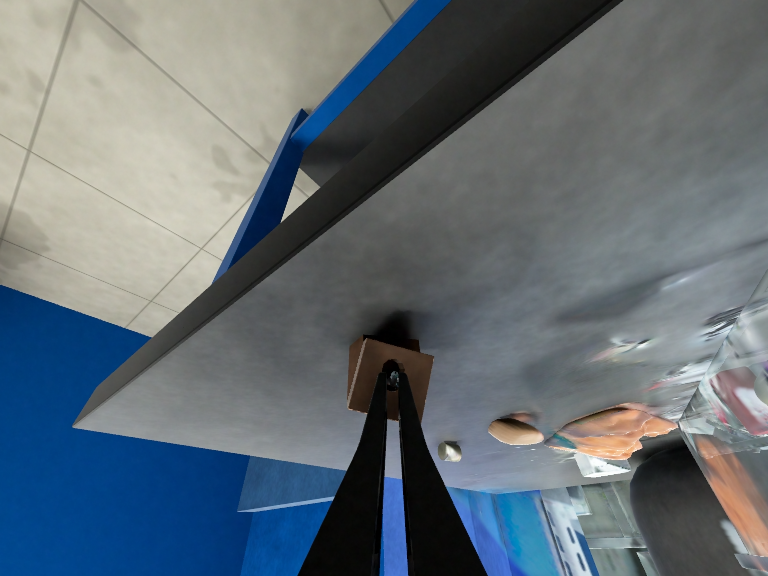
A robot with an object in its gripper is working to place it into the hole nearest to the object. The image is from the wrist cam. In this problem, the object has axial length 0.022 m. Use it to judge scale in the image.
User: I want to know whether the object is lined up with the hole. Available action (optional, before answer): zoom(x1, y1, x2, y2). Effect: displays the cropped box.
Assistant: zoom(340, 350, 440, 450)
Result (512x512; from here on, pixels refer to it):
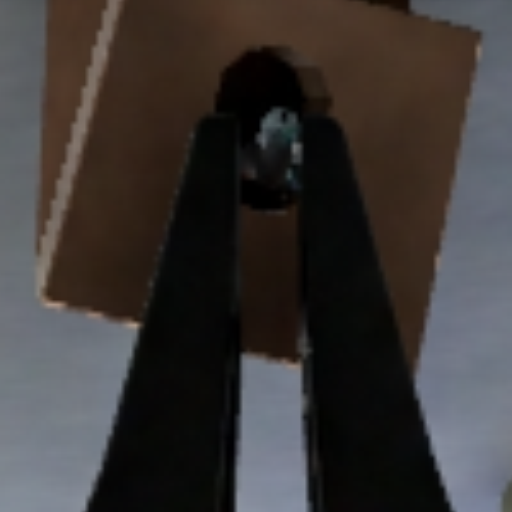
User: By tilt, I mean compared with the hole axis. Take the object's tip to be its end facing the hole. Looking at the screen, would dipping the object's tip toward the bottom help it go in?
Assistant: No
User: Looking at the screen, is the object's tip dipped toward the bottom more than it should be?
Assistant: Yes
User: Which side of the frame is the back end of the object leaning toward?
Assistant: Left
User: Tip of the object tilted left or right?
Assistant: Right
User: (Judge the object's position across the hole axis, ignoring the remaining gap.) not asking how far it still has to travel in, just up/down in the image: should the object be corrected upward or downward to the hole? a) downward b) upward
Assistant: b
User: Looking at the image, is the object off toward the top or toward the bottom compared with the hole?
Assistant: It's off toward the bottom of the image.
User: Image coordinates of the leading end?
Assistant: (269,176)
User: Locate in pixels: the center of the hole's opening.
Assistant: (273,103)
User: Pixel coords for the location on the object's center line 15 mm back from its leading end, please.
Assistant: (276,145)
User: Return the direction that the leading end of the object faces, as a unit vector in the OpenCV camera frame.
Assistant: [-0.02, 0.47, 0.88]
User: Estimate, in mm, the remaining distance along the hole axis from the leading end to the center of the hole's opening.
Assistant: Hard to tell when looking along the axis: probably 1 to 16 mm. A look from the side would settle it.
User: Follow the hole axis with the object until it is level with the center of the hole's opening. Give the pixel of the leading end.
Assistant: (257,172)
